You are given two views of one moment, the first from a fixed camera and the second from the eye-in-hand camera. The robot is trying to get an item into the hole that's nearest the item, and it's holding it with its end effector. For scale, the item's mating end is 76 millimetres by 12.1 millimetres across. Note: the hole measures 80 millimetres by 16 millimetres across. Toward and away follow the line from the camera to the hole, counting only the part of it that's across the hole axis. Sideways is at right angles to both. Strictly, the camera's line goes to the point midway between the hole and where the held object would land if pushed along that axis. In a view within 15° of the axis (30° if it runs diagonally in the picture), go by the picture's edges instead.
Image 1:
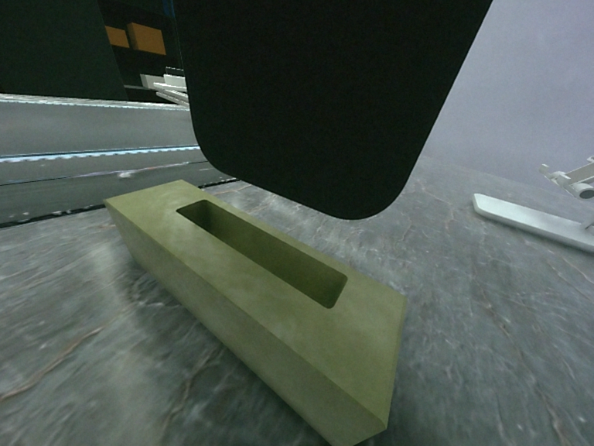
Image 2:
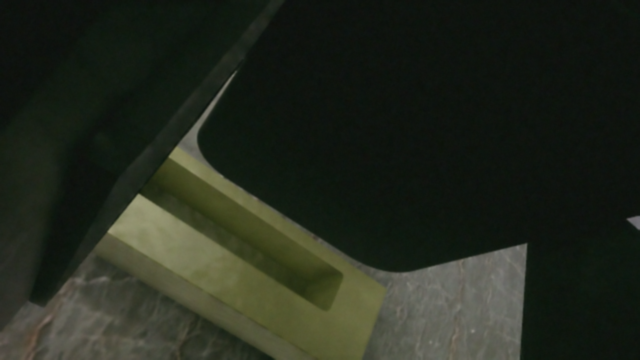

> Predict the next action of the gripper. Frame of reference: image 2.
Move the item 11 mm toward the camera. Then push it straight in.
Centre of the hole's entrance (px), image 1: (250, 239)
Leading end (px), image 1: (279, 188)
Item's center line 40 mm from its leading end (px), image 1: (290, 41)
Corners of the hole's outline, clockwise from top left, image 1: (173, 210), (204, 198), (349, 277), (331, 311)
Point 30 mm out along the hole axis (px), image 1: (249, 167)
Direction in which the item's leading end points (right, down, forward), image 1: [-0.12, 0.82, 0.55]
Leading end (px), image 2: (297, 205)
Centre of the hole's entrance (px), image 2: (245, 234)
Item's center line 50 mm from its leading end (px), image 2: (390, 147)
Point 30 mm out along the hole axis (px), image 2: (281, 213)
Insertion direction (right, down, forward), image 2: [-0.48, 0.30, 0.83]
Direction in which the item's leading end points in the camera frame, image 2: [-0.47, 0.31, 0.83]
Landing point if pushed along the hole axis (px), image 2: (270, 220)
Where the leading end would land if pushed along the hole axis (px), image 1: (275, 234)
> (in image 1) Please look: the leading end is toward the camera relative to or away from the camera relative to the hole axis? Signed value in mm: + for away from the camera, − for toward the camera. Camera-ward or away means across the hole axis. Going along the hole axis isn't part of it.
4
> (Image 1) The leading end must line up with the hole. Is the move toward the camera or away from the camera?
Toward
